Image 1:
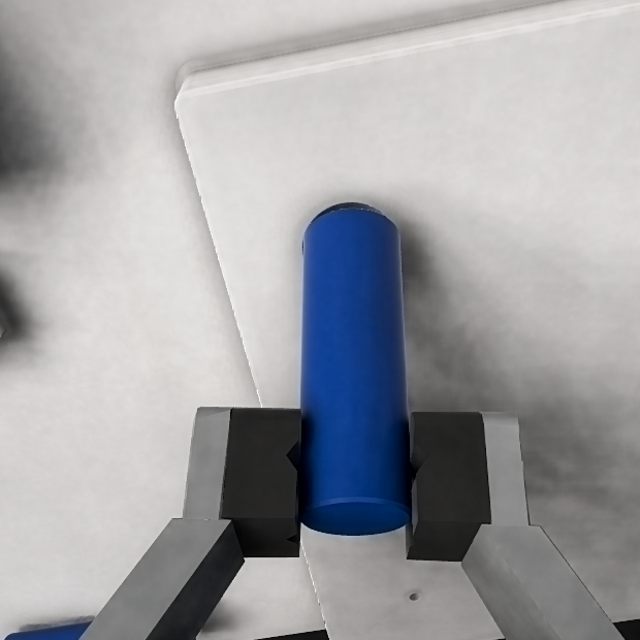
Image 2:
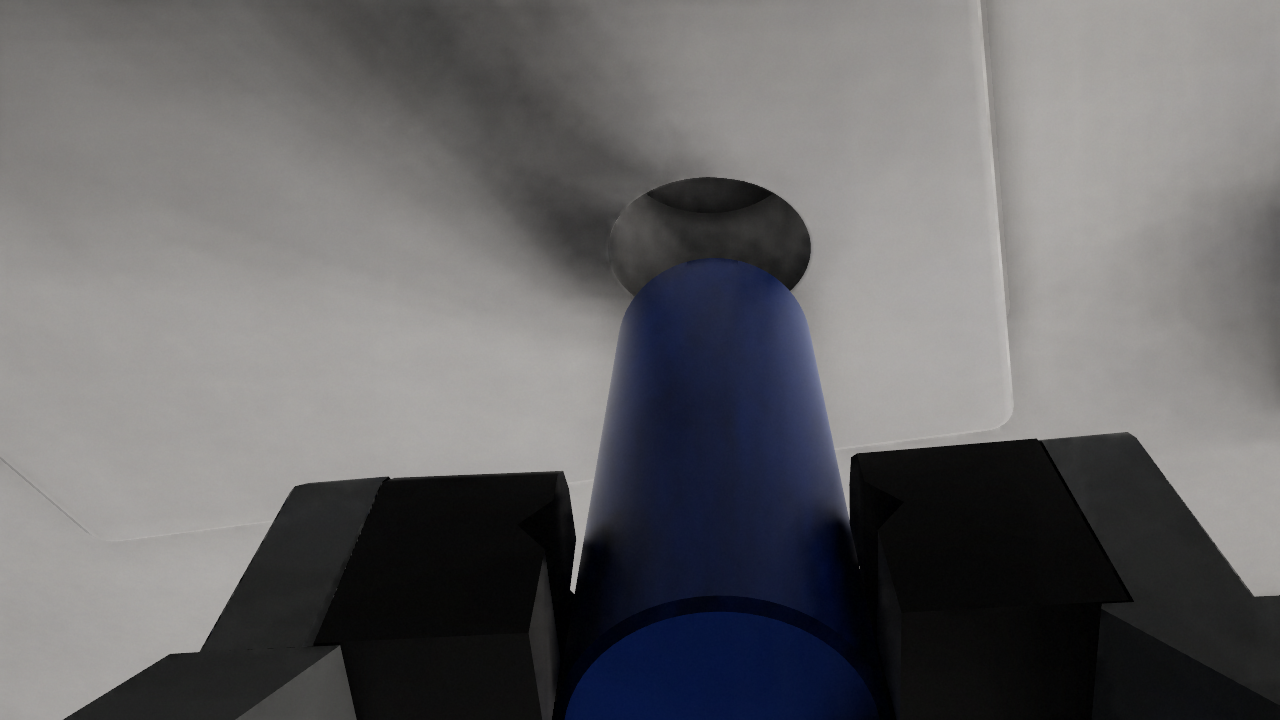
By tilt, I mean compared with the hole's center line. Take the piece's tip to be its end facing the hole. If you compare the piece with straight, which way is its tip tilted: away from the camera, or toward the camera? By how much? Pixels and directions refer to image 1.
Toward the camera, 26.9 degrees
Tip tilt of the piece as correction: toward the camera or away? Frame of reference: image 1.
As correction, the tip should be tilted 26.9° away from the camera.
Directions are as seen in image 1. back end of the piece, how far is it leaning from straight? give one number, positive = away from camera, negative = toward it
+26.9°
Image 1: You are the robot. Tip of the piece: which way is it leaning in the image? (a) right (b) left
a
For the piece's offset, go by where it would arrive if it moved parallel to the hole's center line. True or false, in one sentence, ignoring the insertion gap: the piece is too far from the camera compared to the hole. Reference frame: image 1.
False, it is not too far from the camera.
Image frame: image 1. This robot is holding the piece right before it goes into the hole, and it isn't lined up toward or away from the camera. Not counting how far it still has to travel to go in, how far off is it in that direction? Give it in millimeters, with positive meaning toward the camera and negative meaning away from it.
+4.8 mm
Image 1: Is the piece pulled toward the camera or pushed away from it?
pulled
